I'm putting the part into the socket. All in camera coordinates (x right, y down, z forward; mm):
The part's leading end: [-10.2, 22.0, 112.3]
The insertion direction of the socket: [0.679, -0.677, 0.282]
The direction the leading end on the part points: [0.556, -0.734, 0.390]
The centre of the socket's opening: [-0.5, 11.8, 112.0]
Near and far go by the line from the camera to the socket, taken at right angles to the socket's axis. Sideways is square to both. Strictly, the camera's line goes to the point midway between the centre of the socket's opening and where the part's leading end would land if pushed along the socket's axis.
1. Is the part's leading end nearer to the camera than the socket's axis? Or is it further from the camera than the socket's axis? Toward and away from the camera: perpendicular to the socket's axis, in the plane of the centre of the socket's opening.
Further

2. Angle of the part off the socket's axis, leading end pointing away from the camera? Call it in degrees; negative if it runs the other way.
6.2

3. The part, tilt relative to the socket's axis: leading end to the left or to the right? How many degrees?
Left, 7.8°
